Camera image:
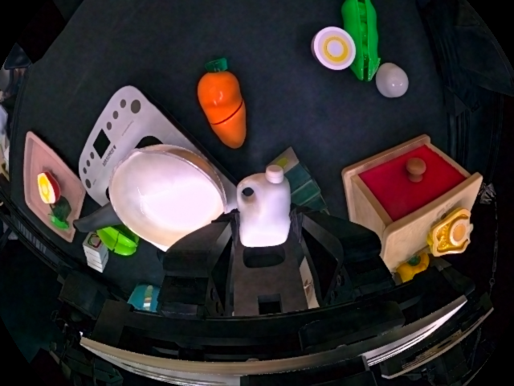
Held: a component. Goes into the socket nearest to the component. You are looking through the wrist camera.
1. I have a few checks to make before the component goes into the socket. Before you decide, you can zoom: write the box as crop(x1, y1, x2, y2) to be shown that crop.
crop(200, 120, 380, 300)
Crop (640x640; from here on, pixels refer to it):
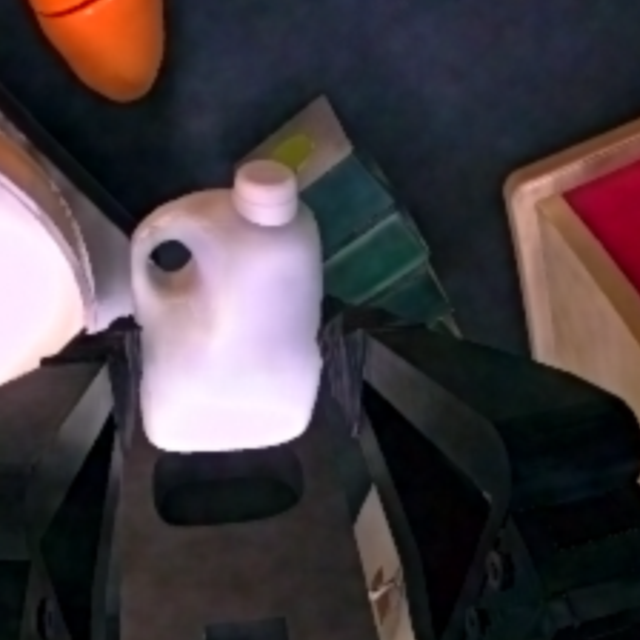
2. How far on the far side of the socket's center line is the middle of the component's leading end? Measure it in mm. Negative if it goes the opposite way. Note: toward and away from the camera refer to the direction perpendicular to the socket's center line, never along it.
-6
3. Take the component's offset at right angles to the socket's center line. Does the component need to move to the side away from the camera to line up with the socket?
Yes
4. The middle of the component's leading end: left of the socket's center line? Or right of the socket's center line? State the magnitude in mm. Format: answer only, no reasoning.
1 mm right
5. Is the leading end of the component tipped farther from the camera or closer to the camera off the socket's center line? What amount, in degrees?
0°
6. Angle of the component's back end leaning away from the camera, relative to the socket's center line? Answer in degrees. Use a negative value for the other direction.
0
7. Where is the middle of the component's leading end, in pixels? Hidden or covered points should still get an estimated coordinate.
(225, 409)
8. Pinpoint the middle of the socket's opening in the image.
(227, 481)
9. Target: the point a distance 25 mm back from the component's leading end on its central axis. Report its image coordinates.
(228, 338)
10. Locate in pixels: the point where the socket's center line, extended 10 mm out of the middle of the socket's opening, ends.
(226, 461)
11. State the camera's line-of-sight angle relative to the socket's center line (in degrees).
35
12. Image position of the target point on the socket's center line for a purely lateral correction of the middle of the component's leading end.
(221, 392)
